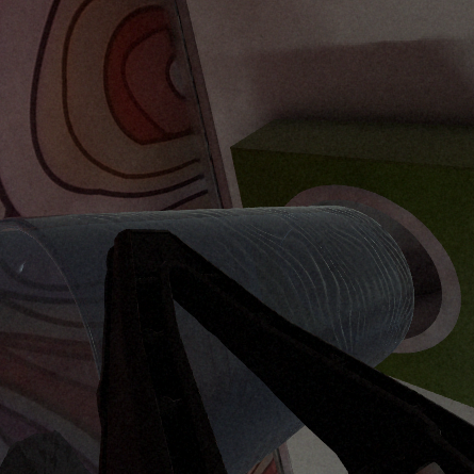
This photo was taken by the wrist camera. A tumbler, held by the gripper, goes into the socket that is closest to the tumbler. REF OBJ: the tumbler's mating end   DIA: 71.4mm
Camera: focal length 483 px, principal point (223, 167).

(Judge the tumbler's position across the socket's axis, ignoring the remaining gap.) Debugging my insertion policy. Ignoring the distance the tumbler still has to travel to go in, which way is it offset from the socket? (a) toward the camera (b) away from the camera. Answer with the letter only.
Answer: a
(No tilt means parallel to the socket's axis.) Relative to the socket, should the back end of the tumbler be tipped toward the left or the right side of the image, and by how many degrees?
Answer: Toward the right side, 16 degrees
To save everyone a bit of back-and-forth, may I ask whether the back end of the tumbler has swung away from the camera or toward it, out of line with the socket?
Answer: Toward
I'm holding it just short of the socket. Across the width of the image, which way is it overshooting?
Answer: To the left.
